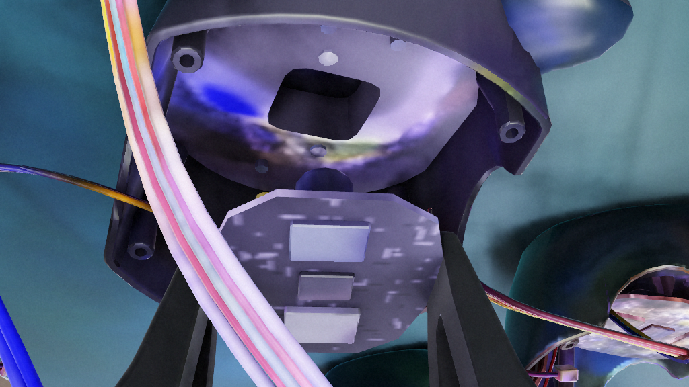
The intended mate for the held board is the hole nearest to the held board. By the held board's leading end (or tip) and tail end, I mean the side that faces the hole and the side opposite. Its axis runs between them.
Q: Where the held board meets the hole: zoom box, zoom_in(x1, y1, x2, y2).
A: zoom_in(90, 17, 460, 387)
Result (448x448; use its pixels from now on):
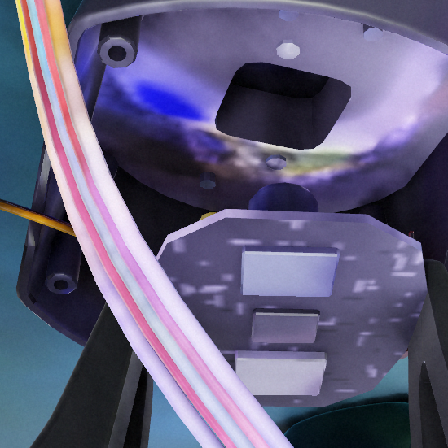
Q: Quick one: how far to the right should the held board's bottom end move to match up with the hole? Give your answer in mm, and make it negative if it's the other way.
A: -0.2
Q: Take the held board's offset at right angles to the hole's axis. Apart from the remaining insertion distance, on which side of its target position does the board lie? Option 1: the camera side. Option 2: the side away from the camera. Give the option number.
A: 2
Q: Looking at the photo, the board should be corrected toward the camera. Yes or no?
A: Yes
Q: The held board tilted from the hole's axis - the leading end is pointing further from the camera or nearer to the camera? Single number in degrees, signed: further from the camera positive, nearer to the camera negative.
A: 0
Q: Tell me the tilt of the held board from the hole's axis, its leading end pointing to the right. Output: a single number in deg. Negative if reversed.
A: 0
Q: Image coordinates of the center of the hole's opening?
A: x=281, y=108
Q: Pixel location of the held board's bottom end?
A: x=283, y=199
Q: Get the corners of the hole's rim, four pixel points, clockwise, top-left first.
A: x=241, y=56, x=359, y=83, x=316, y=153, x=208, y=131
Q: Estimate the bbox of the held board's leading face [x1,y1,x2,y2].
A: [248, 179, 318, 217]
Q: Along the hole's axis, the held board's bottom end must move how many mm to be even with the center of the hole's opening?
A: 16.0 mm
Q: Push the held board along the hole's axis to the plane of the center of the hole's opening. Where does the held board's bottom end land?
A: x=282, y=125
